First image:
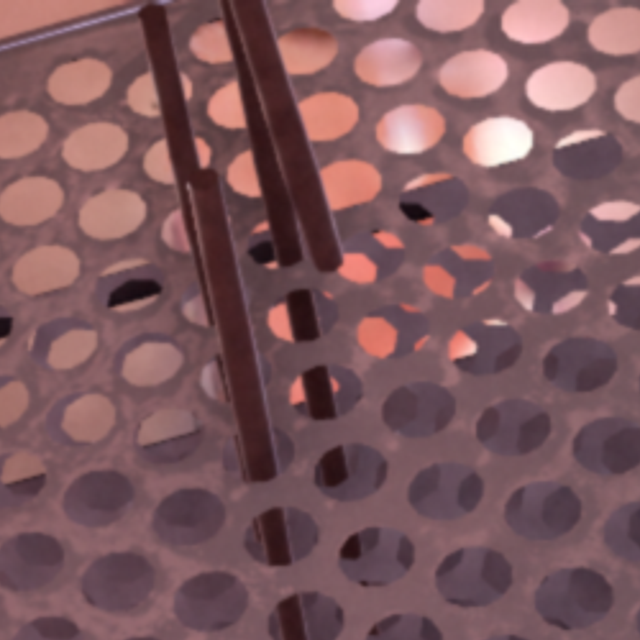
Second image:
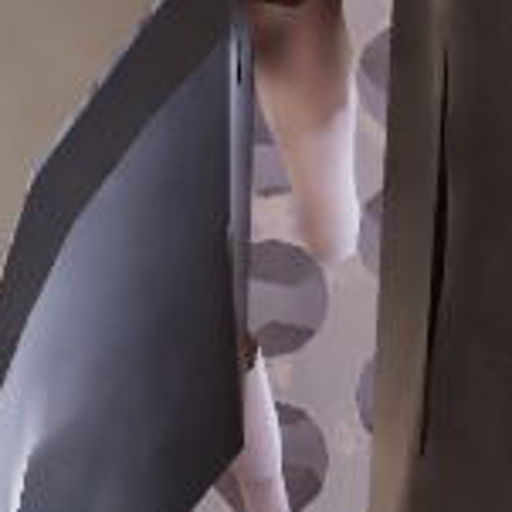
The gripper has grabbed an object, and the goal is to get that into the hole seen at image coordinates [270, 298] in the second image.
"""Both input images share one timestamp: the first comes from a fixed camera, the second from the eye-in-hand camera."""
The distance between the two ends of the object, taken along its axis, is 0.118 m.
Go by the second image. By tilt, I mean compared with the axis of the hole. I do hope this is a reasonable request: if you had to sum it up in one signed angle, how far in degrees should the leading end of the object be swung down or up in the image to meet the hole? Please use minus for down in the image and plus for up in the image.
-5°

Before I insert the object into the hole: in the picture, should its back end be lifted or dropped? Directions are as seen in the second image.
Lifted

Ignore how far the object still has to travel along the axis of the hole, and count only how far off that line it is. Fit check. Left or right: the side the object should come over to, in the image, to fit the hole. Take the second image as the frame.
Left

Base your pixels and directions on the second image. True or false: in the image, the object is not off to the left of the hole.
True

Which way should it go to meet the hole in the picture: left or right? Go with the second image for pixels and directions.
Left
